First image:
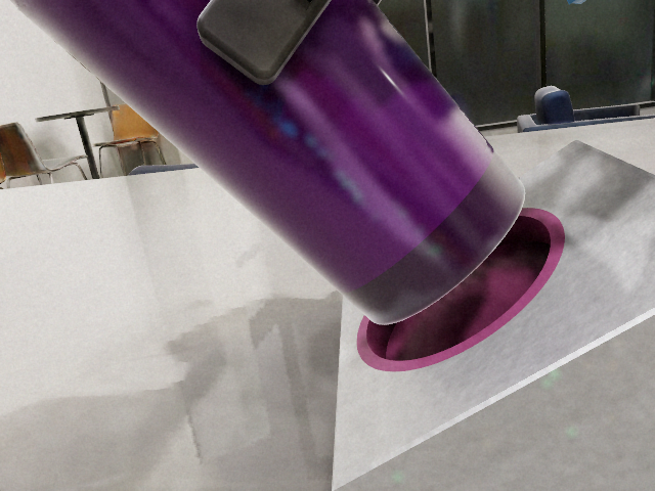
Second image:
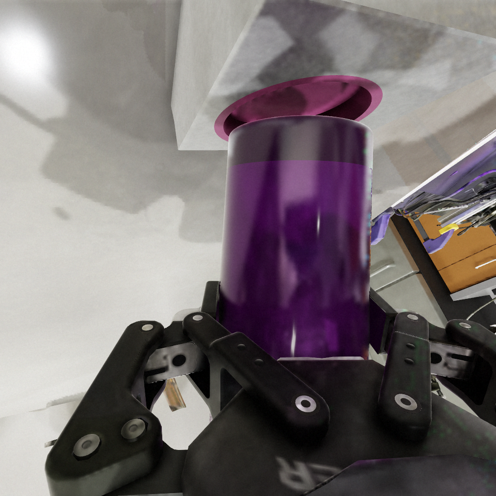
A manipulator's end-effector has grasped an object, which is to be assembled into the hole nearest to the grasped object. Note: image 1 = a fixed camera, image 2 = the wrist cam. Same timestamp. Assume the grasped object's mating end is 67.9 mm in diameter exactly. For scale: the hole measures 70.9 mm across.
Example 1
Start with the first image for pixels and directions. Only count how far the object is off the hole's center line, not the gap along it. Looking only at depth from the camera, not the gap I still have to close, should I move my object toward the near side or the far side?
Toward the near side.

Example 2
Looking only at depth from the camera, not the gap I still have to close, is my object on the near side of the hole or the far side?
It's on the far side.

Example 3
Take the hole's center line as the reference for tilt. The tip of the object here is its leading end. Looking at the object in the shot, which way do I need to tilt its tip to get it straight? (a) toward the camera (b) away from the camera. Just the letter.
b

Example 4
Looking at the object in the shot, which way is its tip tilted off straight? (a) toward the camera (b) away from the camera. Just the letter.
a

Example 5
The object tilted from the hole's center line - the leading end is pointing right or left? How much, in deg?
7° right

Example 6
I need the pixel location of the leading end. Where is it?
(445, 254)

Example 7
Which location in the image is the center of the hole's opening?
(450, 282)

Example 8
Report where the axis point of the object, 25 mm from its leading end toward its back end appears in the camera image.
(394, 201)

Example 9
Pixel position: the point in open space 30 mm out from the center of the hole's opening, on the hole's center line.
(400, 215)

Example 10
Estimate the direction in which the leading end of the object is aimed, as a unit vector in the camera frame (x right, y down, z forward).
[0.70, 0.70, 0.12]

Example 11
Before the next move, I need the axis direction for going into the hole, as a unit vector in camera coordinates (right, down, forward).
[0.61, 0.75, 0.26]

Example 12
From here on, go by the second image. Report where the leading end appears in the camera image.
(298, 135)

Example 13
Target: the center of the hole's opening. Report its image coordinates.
(294, 120)

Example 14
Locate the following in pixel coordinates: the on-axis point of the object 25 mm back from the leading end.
(296, 188)

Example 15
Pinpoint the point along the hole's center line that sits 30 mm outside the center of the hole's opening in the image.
(301, 180)

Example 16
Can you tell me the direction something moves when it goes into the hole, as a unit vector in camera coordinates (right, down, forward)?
[-0.12, -0.99, -0.05]

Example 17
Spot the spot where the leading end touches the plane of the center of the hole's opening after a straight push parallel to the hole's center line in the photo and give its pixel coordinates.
(296, 116)

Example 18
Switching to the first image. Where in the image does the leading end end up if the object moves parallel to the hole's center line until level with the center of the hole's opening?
(460, 274)
